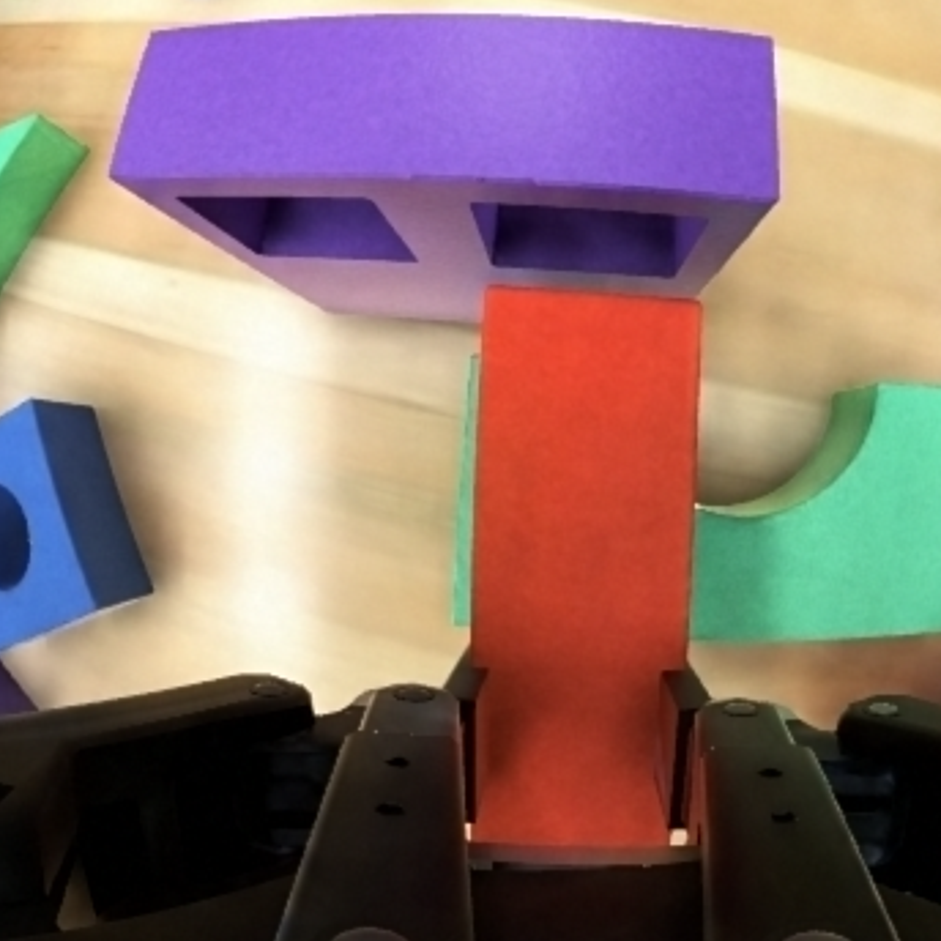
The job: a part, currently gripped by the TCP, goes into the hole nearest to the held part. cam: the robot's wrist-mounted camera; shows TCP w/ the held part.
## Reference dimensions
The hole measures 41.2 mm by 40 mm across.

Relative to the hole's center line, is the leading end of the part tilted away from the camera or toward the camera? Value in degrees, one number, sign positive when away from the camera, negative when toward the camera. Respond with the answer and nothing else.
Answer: -1.2
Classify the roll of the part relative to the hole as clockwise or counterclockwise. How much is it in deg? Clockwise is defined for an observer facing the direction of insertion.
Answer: clockwise, 6.0°
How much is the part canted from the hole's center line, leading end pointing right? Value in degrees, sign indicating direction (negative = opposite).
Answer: -0.6
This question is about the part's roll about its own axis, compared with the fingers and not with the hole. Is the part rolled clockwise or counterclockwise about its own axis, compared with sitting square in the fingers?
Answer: clockwise
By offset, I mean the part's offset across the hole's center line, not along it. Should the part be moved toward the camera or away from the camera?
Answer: toward the camera
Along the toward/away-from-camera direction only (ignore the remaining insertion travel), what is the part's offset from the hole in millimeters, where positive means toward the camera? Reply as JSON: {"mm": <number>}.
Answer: {"mm": -3}
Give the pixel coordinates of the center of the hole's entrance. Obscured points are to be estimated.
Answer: [585, 245]
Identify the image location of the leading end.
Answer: [581, 309]
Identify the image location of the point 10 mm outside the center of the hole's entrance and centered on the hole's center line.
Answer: [582, 296]
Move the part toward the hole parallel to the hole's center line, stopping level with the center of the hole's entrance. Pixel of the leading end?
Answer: [585, 249]
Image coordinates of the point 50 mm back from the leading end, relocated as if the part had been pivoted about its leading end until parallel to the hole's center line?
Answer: [565, 574]
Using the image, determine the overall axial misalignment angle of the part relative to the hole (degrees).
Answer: 1.3°
